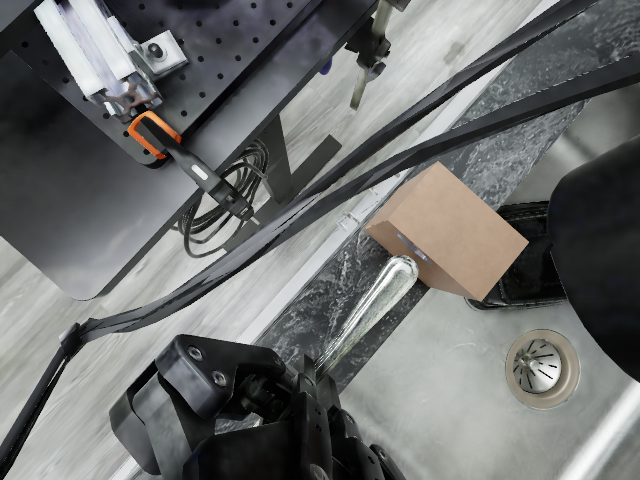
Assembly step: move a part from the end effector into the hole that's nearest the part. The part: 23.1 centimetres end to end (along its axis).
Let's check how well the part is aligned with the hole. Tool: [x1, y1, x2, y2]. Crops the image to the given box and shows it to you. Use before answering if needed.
[320, 220, 460, 360]
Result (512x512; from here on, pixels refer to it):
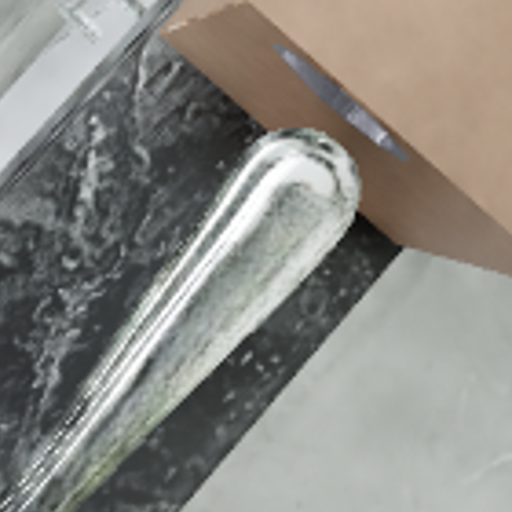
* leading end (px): (338, 144)
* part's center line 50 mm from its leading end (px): (150, 364)
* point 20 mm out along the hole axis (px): (270, 184)
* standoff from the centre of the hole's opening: 8.6 mm
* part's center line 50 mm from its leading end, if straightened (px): (151, 366)
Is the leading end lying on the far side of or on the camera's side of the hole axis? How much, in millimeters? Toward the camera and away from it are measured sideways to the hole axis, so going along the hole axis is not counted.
Hard to tell from this view: somewhere between 12.0 mm to the camera's side and 1.0 mm to the camera's side. A closer look or another angle would help.
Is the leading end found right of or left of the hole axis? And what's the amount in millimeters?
right, 4.4 mm
